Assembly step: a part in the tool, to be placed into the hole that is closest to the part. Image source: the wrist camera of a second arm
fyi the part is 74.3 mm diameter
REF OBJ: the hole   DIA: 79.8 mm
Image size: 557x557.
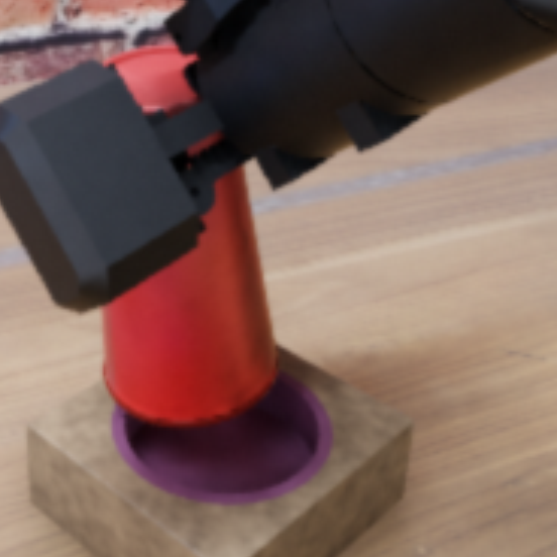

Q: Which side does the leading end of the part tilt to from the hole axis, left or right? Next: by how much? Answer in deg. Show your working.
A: Leading end at (191, 363)
50 mm back along its center line: (179, 269)
If it were straight, that would be at (194, 261)
The difference has a component of 14.4 px left
At about 2.49 px/mm, that's 14.4 / 2.49 = 5.8 mm
Its upper end leans asin(5.8 / 50) = 7° that way, so its leading end points right
So: right, 7°
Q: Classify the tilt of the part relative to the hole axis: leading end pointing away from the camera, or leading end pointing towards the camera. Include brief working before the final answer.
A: If it were straight, the part would be seen about 53° from end-on
It's seen about 48° from end-on
Its upper end leans 53 - 48 = 5° towards the camera, so its leading end points away from the camera
So: away
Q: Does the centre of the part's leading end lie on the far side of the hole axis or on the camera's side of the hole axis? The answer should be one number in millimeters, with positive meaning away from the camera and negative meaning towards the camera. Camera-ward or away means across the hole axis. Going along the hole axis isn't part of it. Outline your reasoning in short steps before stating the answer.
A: Leading end at (191, 363), hole at (221, 423)
Gap along the axis ≈ 15.0 mm
Pushed straight in, it lands at (190, 392)
Its miss has a component of 29.3 px away from the camera
Scale that way ≈ 1.55 px/mm
Offset = 29.3 / 1.55 = 18.9 mm
So: 18.9
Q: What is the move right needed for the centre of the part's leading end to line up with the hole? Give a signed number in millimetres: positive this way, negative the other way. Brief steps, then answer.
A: Leading end at (191, 363), hole at (221, 423)
Gap along the axis ≈ 15.0 mm
Pushed straight in, it lands at (190, 392)
Its miss has a component of 32.7 px left
Scale that way ≈ 2.39 px/mm
Offset = 32.7 / 2.39 = 13.7 mm
So: 13.7
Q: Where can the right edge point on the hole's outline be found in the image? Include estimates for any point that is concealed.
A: (319, 429)
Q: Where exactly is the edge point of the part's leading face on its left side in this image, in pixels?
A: (104, 366)
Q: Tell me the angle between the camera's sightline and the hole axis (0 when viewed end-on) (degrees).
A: 50°
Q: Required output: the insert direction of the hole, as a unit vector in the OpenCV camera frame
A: [-0.02, 0.91, 0.41]
